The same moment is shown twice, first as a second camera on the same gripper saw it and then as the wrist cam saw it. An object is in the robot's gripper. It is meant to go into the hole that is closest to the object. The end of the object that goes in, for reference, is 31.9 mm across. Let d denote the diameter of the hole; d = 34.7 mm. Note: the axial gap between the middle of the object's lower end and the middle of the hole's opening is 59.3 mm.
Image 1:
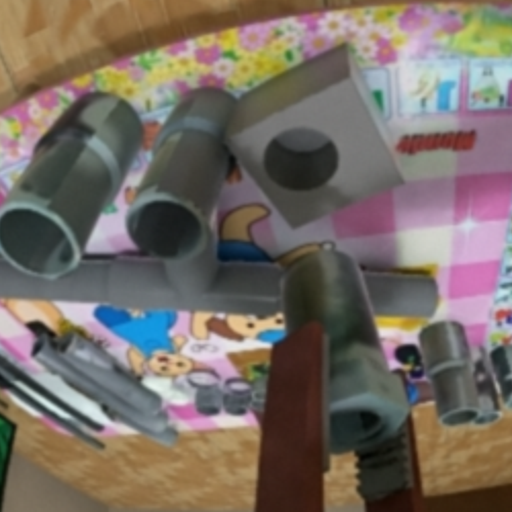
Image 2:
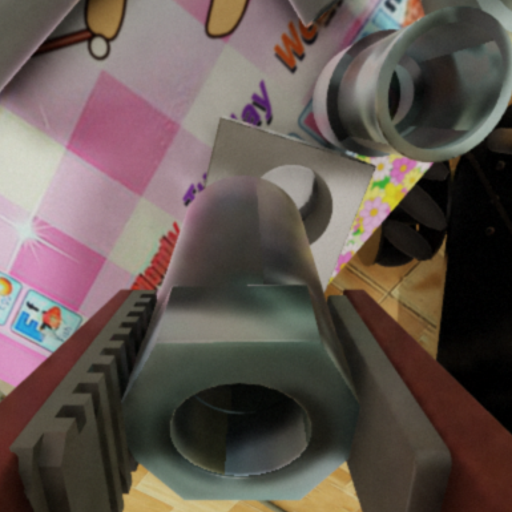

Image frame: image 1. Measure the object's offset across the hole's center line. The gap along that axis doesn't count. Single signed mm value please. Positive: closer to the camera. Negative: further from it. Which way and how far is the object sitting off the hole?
-17.0
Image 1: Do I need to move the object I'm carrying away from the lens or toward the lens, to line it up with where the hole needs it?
I need to move it toward the lens.
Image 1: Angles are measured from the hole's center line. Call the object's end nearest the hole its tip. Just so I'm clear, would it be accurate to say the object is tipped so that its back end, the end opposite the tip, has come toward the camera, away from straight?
Yes
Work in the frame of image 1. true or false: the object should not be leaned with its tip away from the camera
true
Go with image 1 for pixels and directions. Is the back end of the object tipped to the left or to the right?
right
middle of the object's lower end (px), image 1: (321, 281)
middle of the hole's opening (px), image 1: (300, 160)
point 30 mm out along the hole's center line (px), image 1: (298, 200)
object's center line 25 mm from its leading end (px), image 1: (330, 329)
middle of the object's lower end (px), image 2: (243, 236)
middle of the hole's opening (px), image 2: (289, 210)
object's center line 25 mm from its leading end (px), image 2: (242, 284)
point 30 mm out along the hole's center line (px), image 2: (298, 229)
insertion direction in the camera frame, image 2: [0.01, -0.44, 0.90]
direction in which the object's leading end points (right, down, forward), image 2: [0.01, -0.57, 0.82]
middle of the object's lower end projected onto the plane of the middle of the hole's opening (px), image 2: (244, 195)
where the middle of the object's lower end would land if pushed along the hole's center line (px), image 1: (319, 190)
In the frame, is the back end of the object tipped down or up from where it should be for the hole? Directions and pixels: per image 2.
down
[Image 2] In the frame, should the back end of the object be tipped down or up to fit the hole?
up
